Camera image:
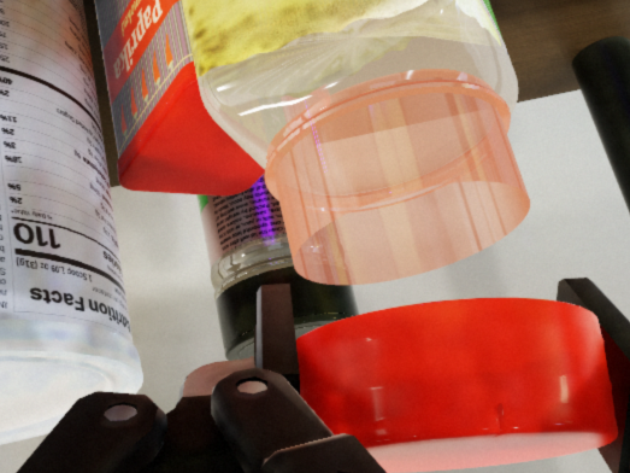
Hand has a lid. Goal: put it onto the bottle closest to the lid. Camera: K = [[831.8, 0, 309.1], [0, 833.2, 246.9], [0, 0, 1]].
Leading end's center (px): (439, 342)
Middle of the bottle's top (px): (388, 158)
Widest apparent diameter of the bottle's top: 256 px
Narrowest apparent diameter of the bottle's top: 110 px
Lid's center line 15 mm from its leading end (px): (449, 426)
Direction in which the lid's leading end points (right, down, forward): [-0.07, -0.94, 0.35]
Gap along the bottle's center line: 41.8 mm
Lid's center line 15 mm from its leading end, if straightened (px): (462, 424)
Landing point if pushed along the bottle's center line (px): (382, 141)

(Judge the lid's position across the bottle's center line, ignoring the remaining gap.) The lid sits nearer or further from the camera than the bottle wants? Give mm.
Nearer, 8.6 mm.

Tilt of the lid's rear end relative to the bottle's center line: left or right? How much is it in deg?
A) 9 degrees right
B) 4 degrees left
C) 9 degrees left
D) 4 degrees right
C
